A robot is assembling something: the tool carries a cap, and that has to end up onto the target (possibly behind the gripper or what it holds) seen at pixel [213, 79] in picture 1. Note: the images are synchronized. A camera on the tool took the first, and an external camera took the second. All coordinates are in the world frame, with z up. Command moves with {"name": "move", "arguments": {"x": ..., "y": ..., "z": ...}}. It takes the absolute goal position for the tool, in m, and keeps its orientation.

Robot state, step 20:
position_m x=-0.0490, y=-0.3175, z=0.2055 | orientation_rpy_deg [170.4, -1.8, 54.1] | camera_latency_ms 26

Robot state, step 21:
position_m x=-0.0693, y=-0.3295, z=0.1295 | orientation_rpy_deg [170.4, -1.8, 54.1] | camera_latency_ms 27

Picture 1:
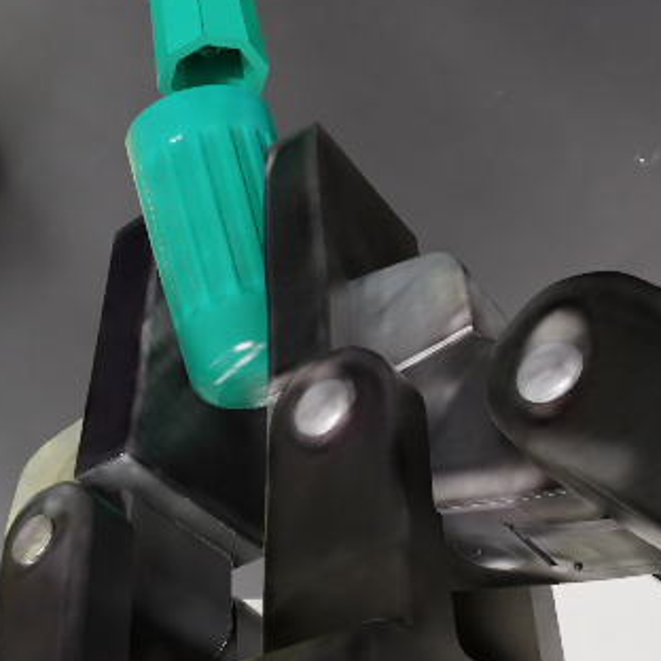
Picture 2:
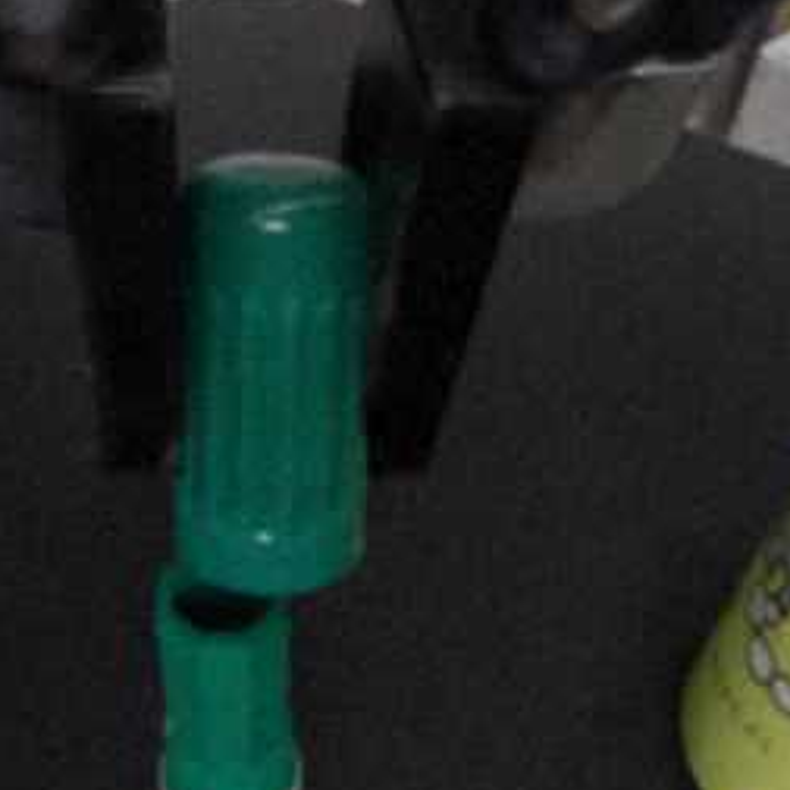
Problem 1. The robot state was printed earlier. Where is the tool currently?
x=-0.0693, y=-0.3295, z=0.1295
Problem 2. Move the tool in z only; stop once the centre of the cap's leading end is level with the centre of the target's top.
{"name": "move", "arguments": {"x": -0.0693, "y": -0.3295, "z": 0.1262}}
